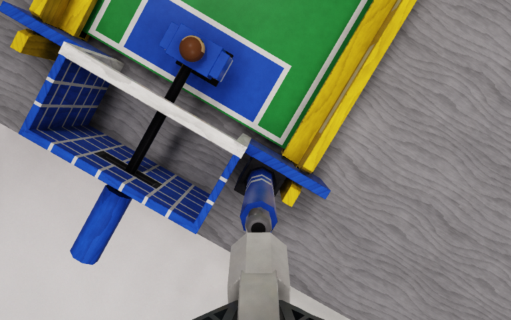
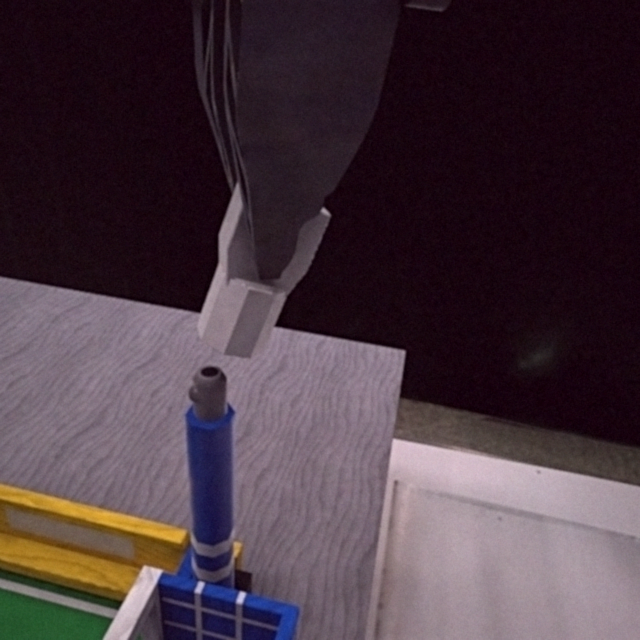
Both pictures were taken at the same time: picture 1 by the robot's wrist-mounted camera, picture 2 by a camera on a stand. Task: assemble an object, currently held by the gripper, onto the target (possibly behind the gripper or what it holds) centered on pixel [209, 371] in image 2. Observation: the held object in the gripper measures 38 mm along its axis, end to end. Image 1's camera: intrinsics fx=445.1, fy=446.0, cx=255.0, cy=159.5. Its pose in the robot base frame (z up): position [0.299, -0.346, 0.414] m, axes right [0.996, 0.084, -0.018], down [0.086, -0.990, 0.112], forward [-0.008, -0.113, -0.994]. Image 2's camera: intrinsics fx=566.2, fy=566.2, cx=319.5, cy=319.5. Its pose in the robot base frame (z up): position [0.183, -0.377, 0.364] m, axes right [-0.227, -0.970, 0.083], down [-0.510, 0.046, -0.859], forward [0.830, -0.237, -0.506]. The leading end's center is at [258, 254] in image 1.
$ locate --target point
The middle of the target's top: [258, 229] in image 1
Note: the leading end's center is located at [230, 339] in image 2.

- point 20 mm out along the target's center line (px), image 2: [208, 301]
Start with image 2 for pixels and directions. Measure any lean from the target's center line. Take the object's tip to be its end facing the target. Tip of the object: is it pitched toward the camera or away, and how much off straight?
Toward, 4°
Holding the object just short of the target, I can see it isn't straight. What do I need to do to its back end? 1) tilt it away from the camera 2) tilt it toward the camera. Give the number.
2
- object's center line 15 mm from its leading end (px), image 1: [259, 290]
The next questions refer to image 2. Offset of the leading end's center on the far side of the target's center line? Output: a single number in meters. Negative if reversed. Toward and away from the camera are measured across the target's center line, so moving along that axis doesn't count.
0.0011
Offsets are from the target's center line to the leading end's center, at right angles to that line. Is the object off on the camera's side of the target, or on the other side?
the other side
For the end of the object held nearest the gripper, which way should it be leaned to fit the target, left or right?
left
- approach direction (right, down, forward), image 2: [-0.08, 0.86, 0.51]
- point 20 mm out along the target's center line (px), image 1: [257, 249]
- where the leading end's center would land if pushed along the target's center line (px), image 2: [229, 368]
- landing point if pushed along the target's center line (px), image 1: [259, 245]
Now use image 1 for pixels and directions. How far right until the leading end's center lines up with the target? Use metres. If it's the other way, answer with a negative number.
-0.0005
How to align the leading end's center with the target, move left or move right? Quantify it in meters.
0.0005 m left
